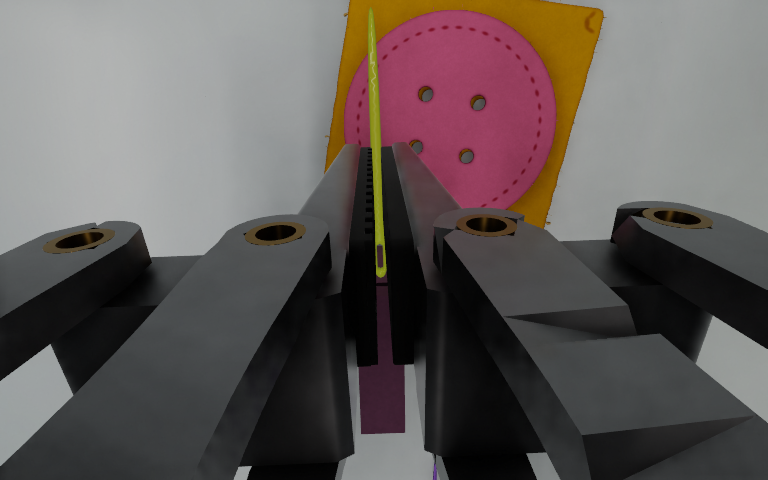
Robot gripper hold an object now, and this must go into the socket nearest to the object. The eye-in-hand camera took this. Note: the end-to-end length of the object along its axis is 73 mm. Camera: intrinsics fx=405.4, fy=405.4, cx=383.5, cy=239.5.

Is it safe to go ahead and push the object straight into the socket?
Not yet. Tilt the object's tail end 15.7 degrees away from the viewer, pivoting on its leading end. Shift the object 1 mm to the right and 1 mm toward the viewer. Then slide it straight in.

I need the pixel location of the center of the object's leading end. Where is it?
[380, 276]

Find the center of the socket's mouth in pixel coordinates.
[383, 284]

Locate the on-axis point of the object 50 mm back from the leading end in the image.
[374, 111]

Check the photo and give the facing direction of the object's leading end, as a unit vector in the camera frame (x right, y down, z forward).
[0.03, 0.88, 0.48]

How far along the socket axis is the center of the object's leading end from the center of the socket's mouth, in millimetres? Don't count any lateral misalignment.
2 mm

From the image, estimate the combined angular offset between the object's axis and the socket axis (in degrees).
15.8 degrees
